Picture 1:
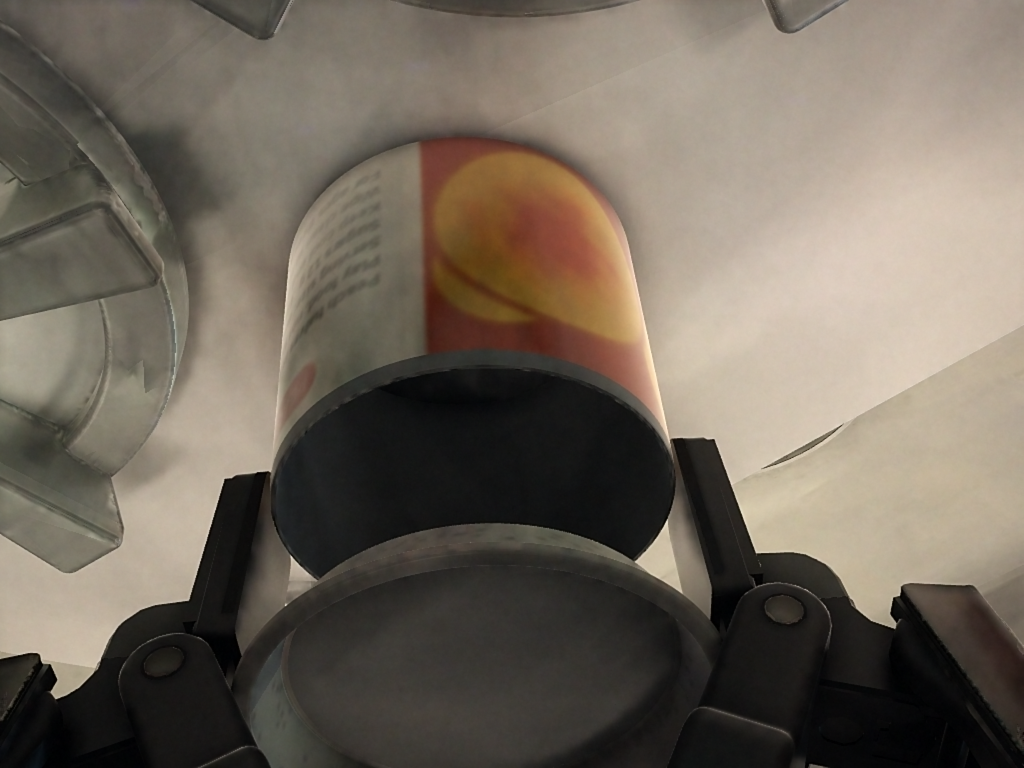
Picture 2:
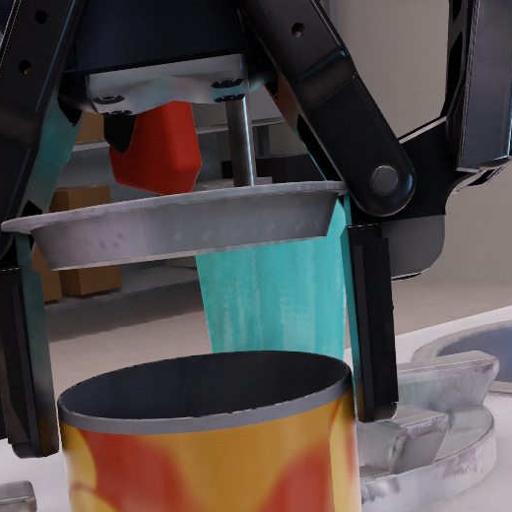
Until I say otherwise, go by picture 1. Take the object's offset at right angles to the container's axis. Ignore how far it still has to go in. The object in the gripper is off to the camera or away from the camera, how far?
Away from the camera, 1.2 mm.

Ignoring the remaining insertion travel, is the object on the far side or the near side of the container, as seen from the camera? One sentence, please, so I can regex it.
It is on the far side.

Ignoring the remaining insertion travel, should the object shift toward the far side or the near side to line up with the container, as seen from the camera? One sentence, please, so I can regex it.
It should shift toward the near side.

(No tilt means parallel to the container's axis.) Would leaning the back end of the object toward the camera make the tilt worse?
Yes

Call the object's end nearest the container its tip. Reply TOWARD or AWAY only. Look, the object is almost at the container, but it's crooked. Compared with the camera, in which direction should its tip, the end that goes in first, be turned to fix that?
TOWARD
